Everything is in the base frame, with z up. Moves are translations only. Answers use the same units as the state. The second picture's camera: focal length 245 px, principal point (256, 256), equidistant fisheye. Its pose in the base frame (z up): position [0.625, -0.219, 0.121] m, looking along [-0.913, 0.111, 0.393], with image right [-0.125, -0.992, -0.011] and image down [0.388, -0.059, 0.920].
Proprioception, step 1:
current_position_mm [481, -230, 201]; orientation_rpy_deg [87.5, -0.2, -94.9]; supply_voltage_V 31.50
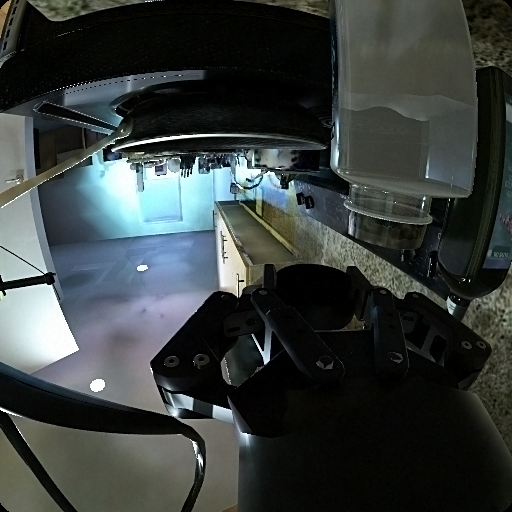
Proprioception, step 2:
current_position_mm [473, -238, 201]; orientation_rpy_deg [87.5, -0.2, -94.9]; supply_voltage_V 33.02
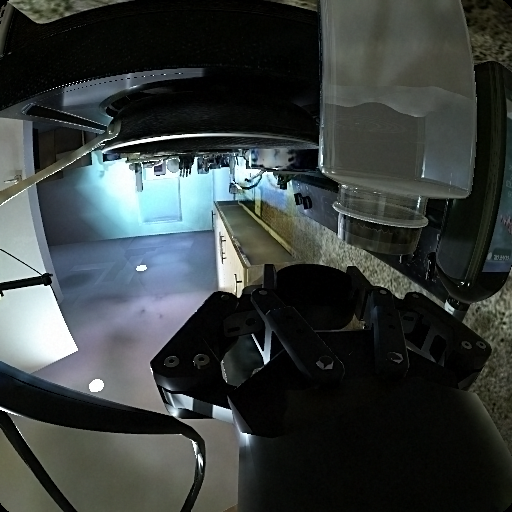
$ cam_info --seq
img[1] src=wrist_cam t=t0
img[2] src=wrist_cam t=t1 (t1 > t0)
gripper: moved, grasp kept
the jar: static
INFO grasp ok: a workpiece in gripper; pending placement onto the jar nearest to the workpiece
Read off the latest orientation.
[87.5, -0.2, -94.9]

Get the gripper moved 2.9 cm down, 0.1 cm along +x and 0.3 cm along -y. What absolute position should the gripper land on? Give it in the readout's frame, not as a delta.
[474, -241, 172]
